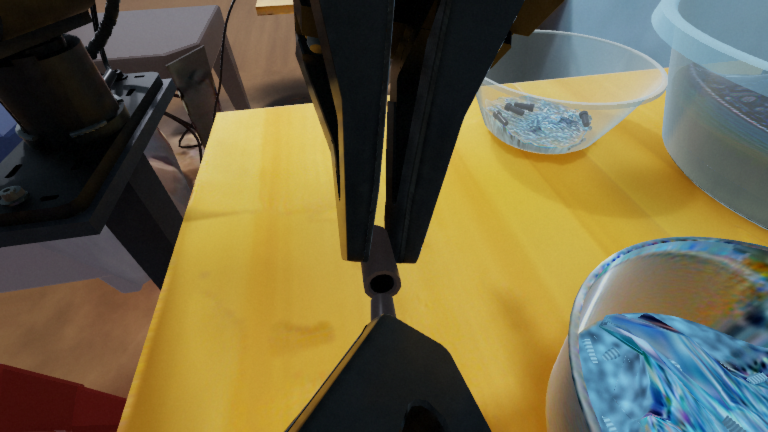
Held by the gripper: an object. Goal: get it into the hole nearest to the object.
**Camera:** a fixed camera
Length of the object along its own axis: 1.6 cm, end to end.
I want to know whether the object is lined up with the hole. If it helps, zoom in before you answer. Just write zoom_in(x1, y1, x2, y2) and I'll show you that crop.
zoom_in(320, 240, 420, 340)
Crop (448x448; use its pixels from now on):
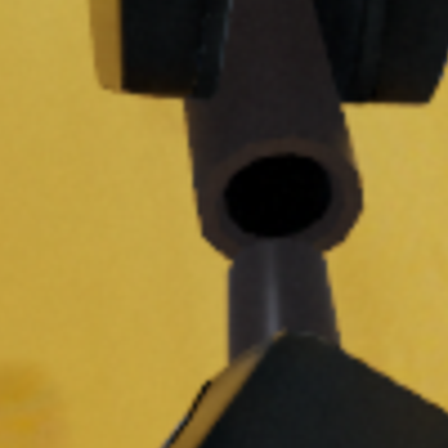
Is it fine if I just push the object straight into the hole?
Not yet. Swing the object's rear end 3° right and 8° toward the camera, pivoting on its leading end. Move the object 1 mm right and 3 mm away from the camera. Then slide it straight in.
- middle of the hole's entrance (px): (281, 203)
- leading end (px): (277, 272)
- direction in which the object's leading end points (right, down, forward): [-0.08, -0.61, 0.79]
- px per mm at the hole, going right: 20.1
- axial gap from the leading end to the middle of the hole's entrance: 8 mm
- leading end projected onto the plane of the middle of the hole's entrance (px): (261, 161)
